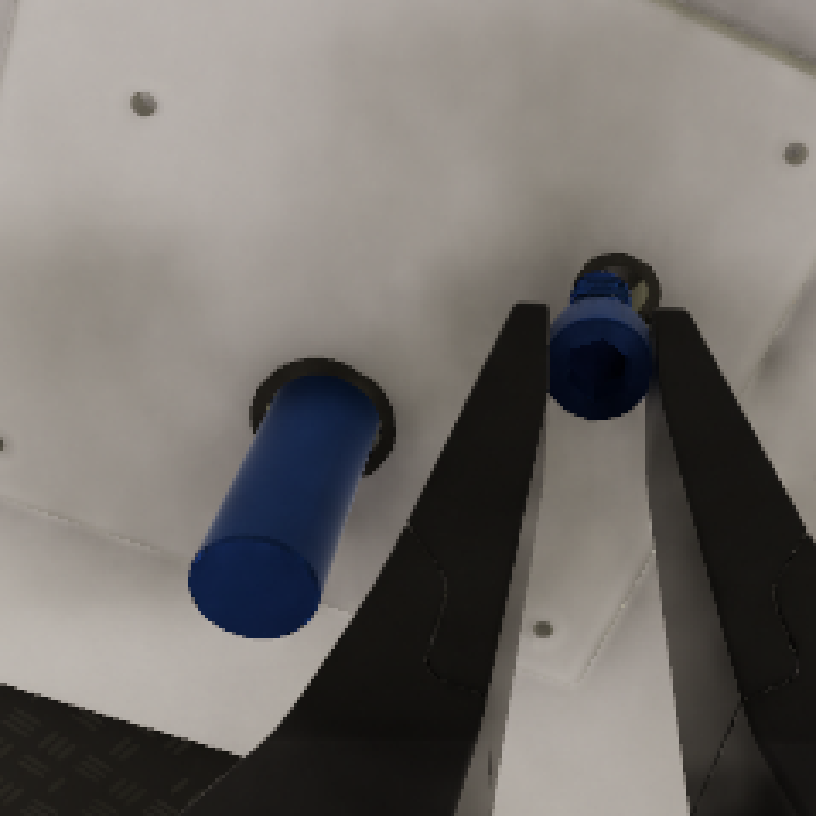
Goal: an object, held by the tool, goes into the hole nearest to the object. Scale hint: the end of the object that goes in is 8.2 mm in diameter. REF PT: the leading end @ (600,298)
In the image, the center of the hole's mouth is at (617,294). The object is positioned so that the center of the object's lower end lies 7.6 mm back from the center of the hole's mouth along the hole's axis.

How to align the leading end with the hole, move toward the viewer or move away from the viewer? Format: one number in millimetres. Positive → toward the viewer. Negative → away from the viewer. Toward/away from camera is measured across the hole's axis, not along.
-3

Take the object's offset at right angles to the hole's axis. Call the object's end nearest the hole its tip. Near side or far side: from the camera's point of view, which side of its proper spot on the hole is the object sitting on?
Near side

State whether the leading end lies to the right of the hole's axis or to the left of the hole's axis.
left

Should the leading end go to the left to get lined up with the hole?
no

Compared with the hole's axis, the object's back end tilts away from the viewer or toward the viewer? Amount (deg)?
8 degrees toward
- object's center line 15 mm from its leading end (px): (599,333)
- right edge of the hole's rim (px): (647,294)
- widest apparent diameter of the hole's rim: 62 px
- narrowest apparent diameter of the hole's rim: 55 px
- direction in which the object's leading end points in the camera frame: [-0.01, -0.33, 0.94]
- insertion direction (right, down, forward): [-0.01, -0.45, 0.89]
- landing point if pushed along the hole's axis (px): (600,276)
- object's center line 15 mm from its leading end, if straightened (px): (599,348)
